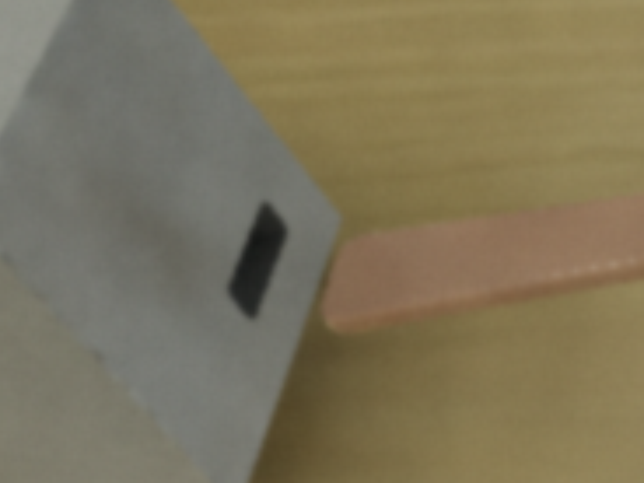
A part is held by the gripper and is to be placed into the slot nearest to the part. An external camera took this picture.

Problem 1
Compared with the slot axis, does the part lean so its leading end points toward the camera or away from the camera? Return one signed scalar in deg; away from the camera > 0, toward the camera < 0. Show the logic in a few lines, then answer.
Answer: Leading end at [333, 287]
30 mm back along its center line: [592, 243]
If it were straight, that would be at [593, 245]
The difference has a component of 0.3 px toward the camera
At about 4.67 px/mm, that's 0.3 / 4.67 = 0.1 mm
Its tail end leans asin(0.1 / 30) = 0° that way
=> 0
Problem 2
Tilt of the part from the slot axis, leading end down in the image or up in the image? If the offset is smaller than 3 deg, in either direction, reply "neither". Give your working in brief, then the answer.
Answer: Leading end at [333, 287]
30 mm back along its center line: [592, 243]
If it were straight, that would be at [593, 245]
The difference has a component of 1.4 px up in the image
At about 10.53 px/mm, that's 1.4 / 10.53 = 0.1 mm
Its tail end leans asin(0.1 / 30) = 0° that way
=> neither
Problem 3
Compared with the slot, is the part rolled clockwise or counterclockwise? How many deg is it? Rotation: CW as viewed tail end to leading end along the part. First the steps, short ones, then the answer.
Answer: Across its leading end, its midline runs from [320, 328] to [345, 247]
Matched to the slot, that would run from [319, 327] to [346, 249]
So it's rolled about 2° counterclockwise
=> 2 deg counterclockwise
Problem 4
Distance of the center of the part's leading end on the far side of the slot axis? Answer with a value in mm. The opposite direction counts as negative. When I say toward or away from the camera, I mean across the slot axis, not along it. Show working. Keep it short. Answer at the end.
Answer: Leading end at [333, 287], slot at [258, 259]
Gap along the axis ≈ 14.7 mm
Pushed straight in, it lands at [224, 305]
Its miss has a component of 41.3 px toward the camera
Scale that way ≈ 5.28 px/mm
Offset = 41.3 / 5.28 = 7.8 mm
=> -7.8
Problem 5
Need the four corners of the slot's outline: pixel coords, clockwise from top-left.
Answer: [263, 197], [289, 228], [253, 323], [226, 292]
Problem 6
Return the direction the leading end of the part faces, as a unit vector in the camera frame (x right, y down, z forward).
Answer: [-0.75, 0.18, 0.64]
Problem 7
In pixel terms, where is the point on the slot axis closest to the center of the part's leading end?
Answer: [365, 240]
